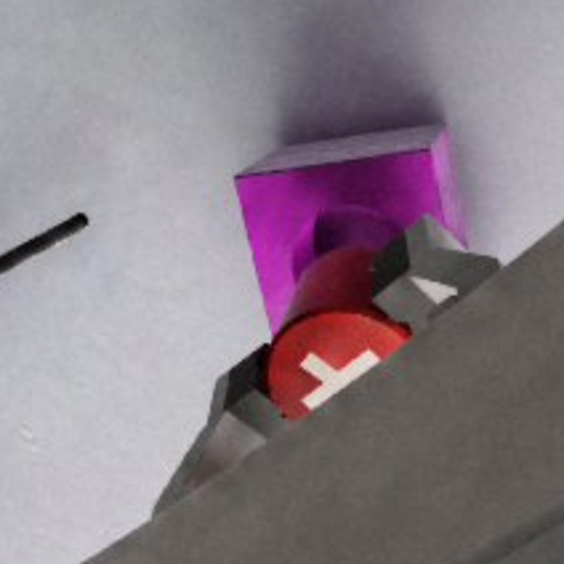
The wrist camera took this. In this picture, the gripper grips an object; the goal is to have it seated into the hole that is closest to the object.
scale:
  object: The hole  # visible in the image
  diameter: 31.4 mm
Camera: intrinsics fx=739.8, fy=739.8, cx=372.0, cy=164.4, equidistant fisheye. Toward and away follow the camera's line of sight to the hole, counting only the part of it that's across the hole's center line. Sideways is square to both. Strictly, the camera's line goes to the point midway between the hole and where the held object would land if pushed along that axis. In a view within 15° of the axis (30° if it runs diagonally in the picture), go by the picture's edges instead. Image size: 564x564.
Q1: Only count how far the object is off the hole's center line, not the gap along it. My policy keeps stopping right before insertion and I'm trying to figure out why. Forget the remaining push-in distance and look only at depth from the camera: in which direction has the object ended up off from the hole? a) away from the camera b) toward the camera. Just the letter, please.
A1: a
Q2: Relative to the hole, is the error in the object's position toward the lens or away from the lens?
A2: Away from the lens
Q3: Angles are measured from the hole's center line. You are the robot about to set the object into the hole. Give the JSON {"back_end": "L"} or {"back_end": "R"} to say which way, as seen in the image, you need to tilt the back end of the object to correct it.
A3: {"back_end": "L"}
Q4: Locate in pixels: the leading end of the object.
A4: (361, 308)
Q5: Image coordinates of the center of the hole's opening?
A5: (354, 268)
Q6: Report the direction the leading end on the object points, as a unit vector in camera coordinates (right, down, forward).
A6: [0.09, -0.26, 0.96]
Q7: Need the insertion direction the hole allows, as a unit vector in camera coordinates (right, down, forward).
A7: [0.20, -0.23, 0.95]
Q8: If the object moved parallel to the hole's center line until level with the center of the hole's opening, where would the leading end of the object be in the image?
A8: (373, 286)
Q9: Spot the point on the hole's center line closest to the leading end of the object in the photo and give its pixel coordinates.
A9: (340, 289)
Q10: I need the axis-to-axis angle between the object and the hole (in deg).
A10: 7°
